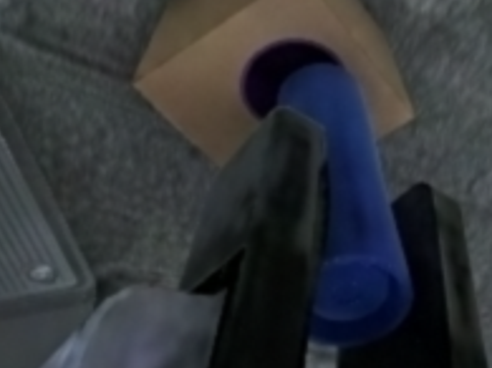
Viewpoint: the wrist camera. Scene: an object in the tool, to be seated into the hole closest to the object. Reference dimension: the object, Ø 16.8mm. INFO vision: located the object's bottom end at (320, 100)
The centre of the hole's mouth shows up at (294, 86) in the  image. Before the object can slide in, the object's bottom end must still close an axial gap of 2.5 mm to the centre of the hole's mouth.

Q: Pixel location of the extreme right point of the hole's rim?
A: (343, 82)

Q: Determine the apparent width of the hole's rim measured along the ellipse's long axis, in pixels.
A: 99 px

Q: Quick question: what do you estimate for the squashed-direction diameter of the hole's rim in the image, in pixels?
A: 84 px

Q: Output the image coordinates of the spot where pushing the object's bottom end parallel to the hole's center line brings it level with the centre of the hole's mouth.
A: (319, 93)

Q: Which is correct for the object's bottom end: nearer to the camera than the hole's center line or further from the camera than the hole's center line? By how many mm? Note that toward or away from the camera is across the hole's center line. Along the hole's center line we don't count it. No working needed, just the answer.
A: Further, 2.1 mm

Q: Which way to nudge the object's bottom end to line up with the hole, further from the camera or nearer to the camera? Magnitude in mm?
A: Nearer, 2.1 mm
